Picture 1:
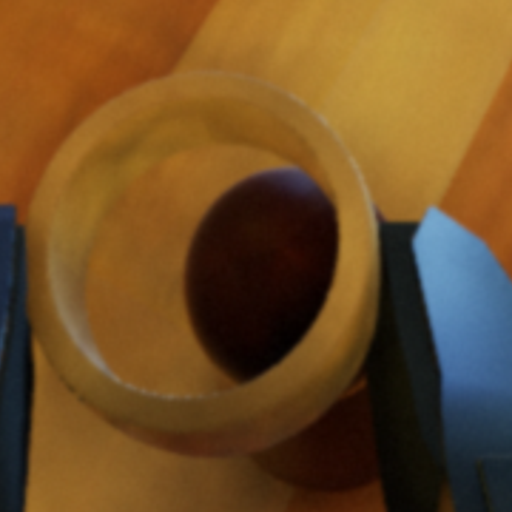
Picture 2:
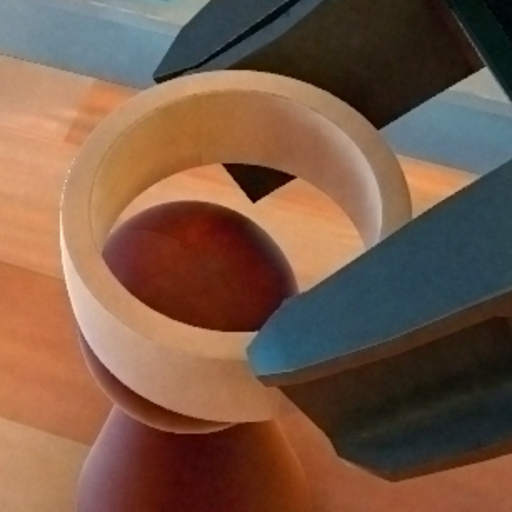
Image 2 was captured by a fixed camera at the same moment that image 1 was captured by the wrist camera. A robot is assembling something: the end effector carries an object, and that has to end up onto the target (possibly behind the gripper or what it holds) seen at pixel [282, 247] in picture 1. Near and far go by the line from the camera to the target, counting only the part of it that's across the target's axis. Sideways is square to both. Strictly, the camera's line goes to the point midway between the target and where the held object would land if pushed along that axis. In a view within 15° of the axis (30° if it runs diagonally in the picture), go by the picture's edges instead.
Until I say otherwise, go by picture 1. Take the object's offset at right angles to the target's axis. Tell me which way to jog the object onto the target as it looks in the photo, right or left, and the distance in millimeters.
Right, 9 millimeters

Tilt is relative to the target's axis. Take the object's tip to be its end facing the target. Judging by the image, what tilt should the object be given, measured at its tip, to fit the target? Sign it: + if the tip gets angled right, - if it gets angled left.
-2°

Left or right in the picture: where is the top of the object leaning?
Left

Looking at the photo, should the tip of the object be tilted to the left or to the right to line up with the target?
To the left.

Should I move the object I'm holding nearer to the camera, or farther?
I should move it farther.

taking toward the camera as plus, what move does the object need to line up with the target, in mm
-1 mm

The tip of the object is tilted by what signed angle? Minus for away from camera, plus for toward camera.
+2°

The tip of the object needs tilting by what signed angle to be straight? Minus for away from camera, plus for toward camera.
-2°
